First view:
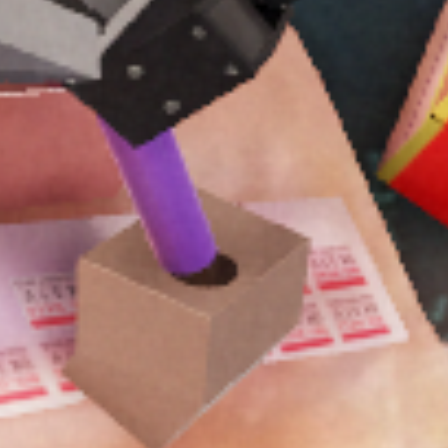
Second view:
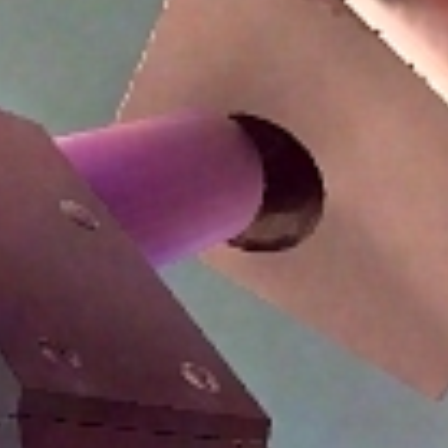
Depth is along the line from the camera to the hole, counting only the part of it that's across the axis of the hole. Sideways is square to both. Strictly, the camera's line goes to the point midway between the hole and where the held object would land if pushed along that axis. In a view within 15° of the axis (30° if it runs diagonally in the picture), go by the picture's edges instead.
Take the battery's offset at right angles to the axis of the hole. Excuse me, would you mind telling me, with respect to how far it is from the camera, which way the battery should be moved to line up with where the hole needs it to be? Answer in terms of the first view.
Farther from the camera

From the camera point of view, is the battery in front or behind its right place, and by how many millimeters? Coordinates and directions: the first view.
In front, 3 mm

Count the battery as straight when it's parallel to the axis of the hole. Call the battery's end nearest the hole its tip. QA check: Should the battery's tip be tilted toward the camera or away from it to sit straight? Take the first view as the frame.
The tip should be tilted 4° toward the camera.

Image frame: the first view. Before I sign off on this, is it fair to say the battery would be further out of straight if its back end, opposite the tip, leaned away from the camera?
No

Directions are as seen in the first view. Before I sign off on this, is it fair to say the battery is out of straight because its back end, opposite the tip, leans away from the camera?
No

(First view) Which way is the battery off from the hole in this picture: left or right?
left

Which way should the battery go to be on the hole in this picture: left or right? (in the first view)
right

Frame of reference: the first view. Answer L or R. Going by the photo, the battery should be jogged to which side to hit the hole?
R

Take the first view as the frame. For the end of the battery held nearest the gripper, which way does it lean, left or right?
left
